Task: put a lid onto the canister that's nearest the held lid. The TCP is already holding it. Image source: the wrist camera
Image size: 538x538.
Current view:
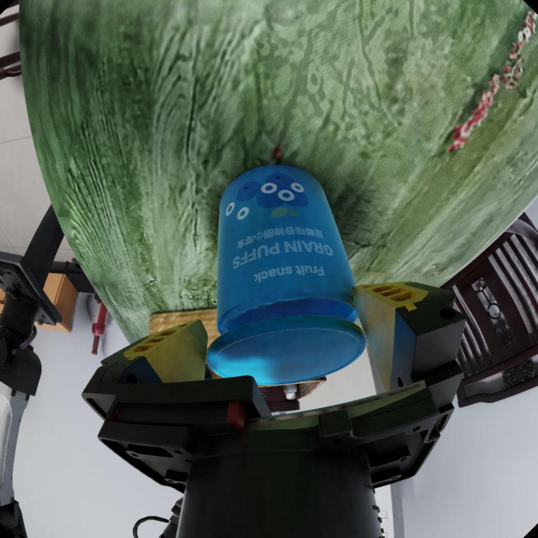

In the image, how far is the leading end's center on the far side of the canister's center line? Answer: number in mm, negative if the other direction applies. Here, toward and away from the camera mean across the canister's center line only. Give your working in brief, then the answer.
Leading end at (287, 355), canister at (291, 329)
Gap along the axis ≈ 16.8 mm
Pushed straight on, it lands at (283, 331)
Its miss has a component of 0.9 px further from the camera
Scale that way ≈ 0.5 px/mm
Offset = 0.9 / 0.5 = 1.8 mm
=> 1.8
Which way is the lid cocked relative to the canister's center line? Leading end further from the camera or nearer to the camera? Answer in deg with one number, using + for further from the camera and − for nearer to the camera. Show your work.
If it were straight, the lid would be seen about 76° from end-on
It's seen about 68° from end-on
Its tail end leans 76 - 68 = 8° nearer to the camera, so its leading end points further from the camera
=> 8
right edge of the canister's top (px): (357, 318)
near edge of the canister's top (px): (288, 299)
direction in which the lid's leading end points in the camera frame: [-0.07, -0.75, 0.66]
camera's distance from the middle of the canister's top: 16.8 cm
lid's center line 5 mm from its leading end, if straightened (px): (288, 363)
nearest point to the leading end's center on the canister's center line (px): (294, 354)
